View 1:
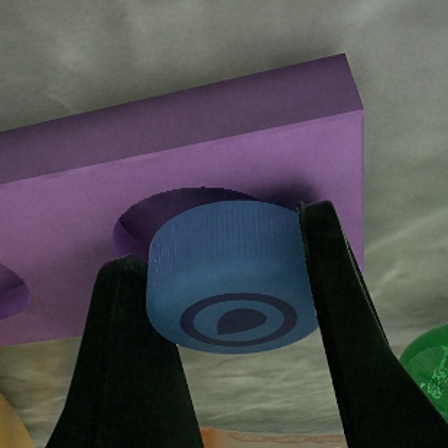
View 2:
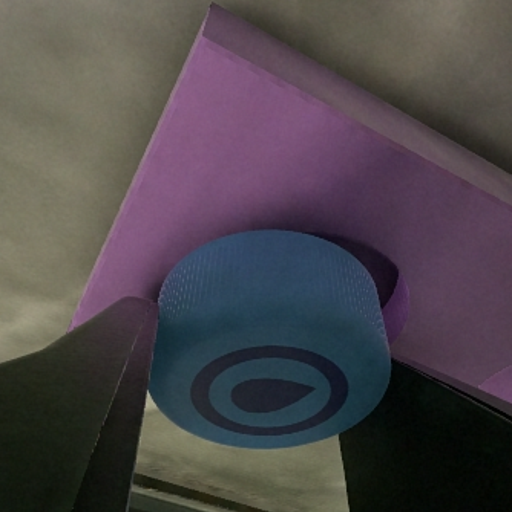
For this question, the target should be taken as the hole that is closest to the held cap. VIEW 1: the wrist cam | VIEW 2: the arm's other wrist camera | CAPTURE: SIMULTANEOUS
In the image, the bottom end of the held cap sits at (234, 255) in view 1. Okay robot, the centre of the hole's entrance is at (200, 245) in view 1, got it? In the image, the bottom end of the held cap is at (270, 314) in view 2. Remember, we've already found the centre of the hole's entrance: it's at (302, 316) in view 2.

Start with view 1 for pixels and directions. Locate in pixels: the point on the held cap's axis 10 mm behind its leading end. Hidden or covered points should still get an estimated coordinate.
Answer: (237, 301)

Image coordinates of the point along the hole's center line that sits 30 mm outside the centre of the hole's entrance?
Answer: (202, 400)

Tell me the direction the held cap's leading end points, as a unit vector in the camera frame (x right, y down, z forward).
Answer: [-0.01, -0.78, 0.63]

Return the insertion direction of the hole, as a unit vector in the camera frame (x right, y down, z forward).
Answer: [-0.02, -0.79, 0.61]

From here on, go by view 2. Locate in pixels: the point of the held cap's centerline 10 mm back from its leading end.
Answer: (270, 369)

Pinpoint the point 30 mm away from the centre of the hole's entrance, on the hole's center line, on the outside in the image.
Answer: (317, 507)

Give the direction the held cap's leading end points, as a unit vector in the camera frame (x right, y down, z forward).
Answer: [-0.06, -0.64, 0.76]

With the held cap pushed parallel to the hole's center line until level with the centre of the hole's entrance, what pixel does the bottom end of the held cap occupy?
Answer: (269, 299)

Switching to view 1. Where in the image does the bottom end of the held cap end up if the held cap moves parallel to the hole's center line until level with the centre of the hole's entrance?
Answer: (234, 242)

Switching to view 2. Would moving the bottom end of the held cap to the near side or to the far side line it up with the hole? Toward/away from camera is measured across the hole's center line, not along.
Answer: far side

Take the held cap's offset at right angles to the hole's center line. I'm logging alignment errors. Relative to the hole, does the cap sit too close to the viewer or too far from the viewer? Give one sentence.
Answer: It sits too close to the viewer.

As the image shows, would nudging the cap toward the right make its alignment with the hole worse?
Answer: No

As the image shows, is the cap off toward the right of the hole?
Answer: No
